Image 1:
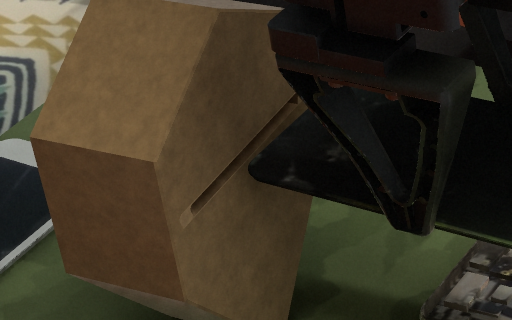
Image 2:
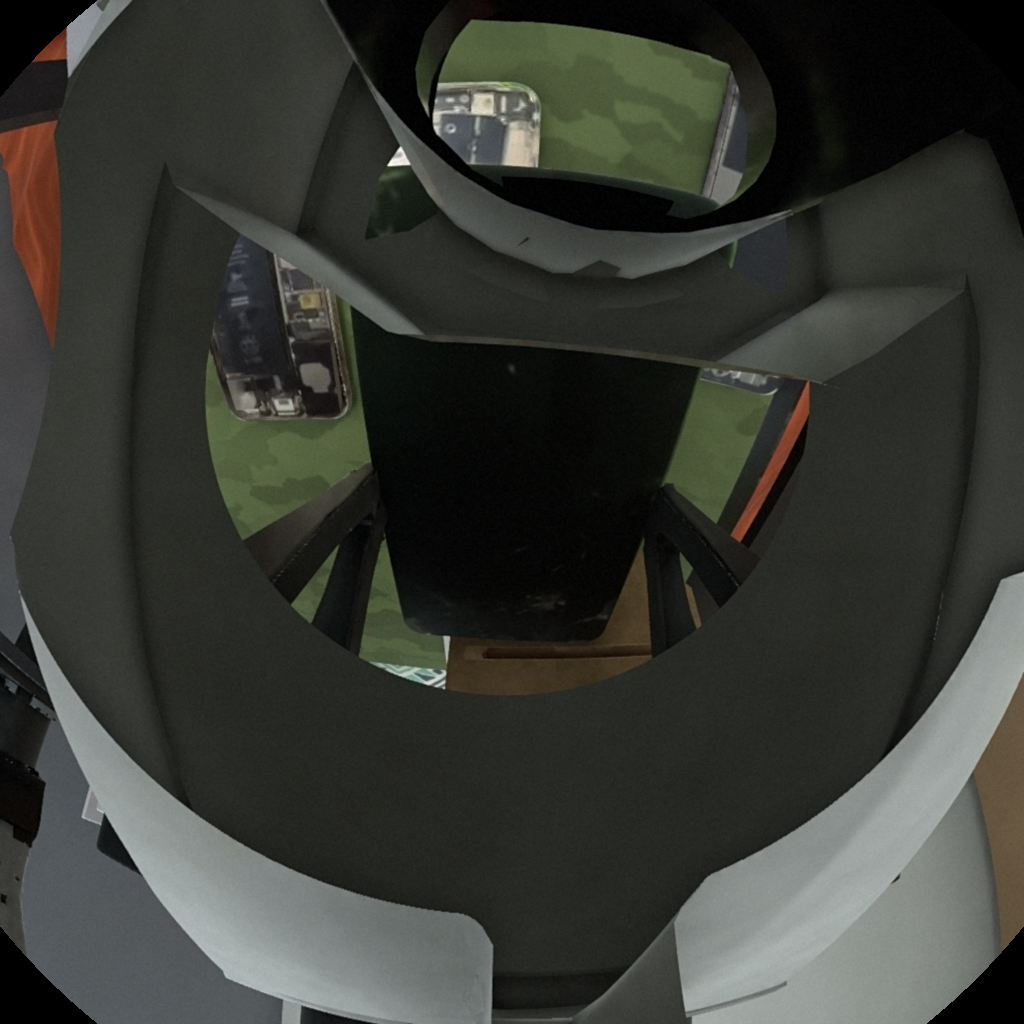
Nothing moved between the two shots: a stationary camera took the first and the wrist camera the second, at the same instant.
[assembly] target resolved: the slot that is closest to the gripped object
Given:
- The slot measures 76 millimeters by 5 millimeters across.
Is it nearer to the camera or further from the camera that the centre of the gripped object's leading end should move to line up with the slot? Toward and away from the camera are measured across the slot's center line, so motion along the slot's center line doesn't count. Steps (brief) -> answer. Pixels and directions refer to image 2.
Image 2: leading end at [503, 637], slot at [582, 652]
Image 1: leading end at [296, 121], slot at [246, 152]
Let g be the gap along the axis, d the offset away from image 2's camera, and s the offset to the right in image 2
s ≈ -30.3 mm
In image 2 it looks -1.3 mm out along the axis: 0.48 g + 0.86 d + 0.16 s = -1.3
In image 1 it looks 15.7 mm out along the axis: 0.87 g + 0.27 d - 0.42 s = 15.7
Solving: g = 2.6 mm, d = 2.7 mm
Answer: nearer
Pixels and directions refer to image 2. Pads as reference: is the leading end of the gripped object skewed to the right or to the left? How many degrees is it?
0°
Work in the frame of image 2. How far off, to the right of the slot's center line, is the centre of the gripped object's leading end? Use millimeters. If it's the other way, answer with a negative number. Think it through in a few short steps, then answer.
Leading end at [503, 637], slot at [582, 652]
Gap along the axis ≈ 2.8 mm
Pushed straight in, it lands at [503, 641]
Its miss has a component of 79.6 px to the left
Scale that way ≈ 2.62 px/mm
Offset = 79.6 / 2.62 = 30.4 mm
Answer: -30.4
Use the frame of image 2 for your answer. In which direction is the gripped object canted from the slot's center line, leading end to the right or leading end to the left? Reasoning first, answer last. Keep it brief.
Leading end at [503, 637]
50 mm back along its center line: [511, 553]
If it were straight, that would be at [497, 552]
The difference has a component of 14.1 px to the right
At about 3.4 px/mm, that's 14.1 / 3.4 = 4.1 mm
Its rear end leans asin(4.1 / 50) = 5° that way, so its leading end points to the left
Answer: left
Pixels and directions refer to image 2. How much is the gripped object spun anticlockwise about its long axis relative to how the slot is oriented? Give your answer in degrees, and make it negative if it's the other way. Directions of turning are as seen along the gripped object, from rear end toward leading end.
0
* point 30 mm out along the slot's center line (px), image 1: [320, 166]
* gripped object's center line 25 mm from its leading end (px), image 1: [353, 135]
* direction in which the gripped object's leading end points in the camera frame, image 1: [-0.81, -0.21, 0.55]
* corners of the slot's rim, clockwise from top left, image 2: [483, 647], [676, 642], [678, 653], [482, 658]
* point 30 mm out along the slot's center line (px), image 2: [592, 609]
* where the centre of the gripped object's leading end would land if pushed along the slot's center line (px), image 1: [289, 120]
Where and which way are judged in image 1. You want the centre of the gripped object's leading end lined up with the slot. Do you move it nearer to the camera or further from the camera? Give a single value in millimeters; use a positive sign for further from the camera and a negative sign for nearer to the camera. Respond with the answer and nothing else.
-26.9
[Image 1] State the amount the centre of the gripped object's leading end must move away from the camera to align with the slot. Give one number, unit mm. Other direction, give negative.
-26.9
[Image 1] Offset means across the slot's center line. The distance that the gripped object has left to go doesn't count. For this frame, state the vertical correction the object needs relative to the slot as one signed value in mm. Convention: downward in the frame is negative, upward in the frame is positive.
-14.2 mm
